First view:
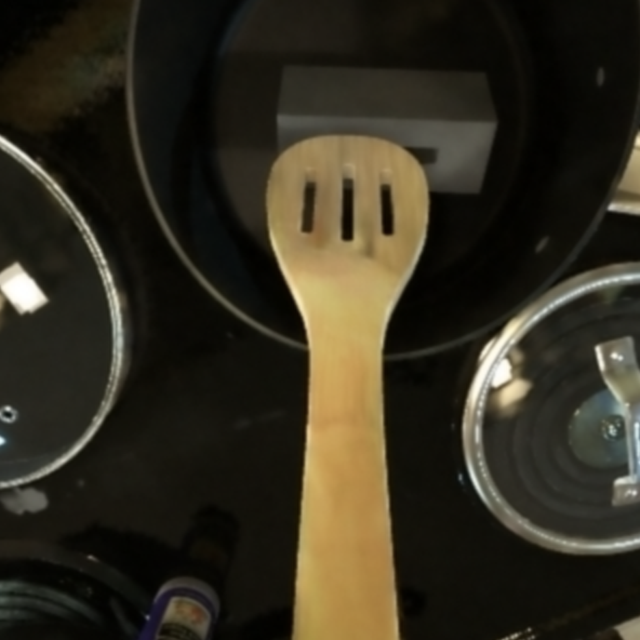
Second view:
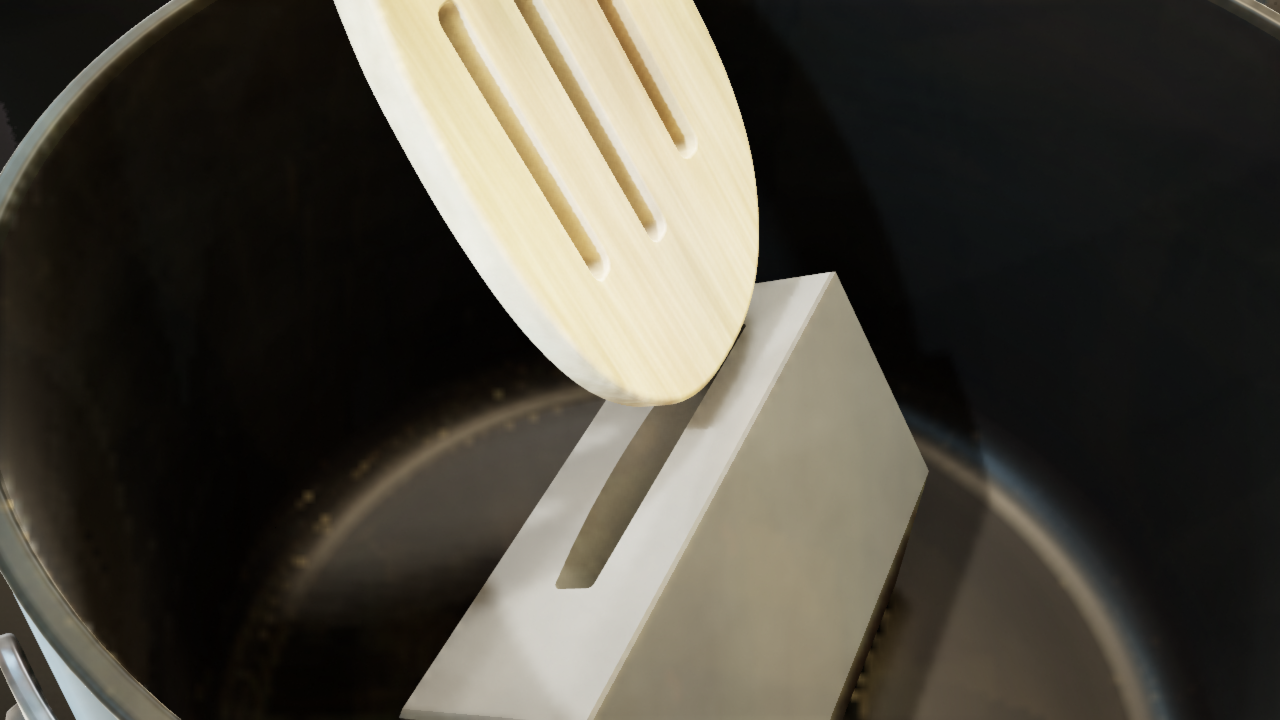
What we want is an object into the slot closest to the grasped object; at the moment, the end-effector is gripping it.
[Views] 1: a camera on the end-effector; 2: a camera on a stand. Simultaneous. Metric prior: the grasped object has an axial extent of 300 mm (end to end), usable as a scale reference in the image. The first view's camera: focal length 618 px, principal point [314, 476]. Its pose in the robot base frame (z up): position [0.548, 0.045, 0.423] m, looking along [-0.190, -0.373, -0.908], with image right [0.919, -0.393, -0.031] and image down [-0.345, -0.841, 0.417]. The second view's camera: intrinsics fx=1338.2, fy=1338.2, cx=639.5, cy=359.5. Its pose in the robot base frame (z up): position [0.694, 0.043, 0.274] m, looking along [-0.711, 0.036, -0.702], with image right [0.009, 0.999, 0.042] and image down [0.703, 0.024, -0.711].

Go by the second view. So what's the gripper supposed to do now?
Shift the object 14 mm to the left and 1 mm nearer to the camera. Then slide it straight in.
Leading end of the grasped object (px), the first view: [349, 141]
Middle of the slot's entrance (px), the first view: [371, 156]
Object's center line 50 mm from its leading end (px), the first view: [348, 214]
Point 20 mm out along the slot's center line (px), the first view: [372, 183]
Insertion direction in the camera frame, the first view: [0.04, -0.83, 0.56]
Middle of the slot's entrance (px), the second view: [651, 445]
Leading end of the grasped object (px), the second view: [714, 358]
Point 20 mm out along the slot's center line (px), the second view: [586, 336]
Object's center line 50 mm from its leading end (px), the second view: [548, 45]
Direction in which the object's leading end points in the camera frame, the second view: [0.43, 0.77, 0.47]
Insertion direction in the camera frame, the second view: [0.44, 0.77, 0.46]
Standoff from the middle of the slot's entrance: 7 mm
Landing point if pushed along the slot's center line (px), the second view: [733, 393]
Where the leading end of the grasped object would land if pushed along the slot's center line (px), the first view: [349, 132]
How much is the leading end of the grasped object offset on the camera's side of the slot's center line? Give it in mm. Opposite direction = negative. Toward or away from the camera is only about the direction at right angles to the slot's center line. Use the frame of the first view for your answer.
10
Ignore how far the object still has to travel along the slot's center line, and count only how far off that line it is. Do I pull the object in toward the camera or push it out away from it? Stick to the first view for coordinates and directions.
Push it out away from the camera, 10 mm.
